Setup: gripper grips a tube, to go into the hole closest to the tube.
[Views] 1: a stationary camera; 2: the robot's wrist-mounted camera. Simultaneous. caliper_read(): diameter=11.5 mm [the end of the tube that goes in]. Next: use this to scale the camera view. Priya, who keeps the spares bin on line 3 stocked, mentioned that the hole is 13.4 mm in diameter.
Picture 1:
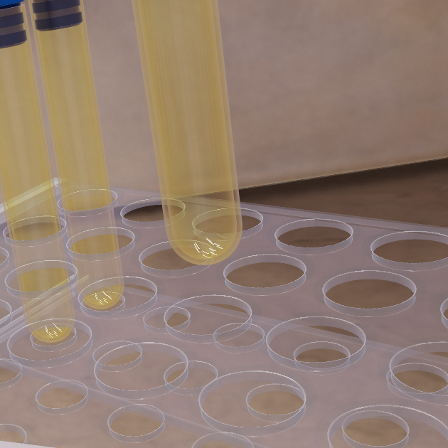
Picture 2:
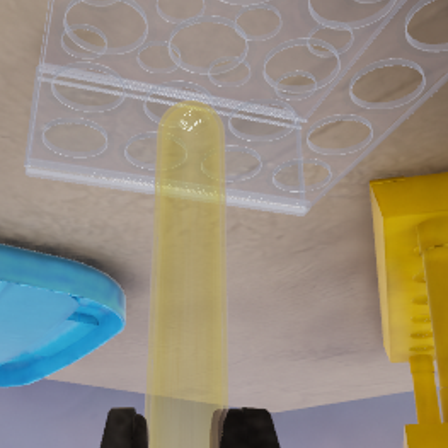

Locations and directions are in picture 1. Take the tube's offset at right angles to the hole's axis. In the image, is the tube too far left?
No

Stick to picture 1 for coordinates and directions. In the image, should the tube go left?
Yes

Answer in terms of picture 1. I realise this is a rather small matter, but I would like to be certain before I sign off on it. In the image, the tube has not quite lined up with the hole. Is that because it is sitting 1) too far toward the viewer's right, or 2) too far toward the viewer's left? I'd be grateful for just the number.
1

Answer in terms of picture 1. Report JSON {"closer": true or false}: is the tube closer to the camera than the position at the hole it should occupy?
{"closer": true}
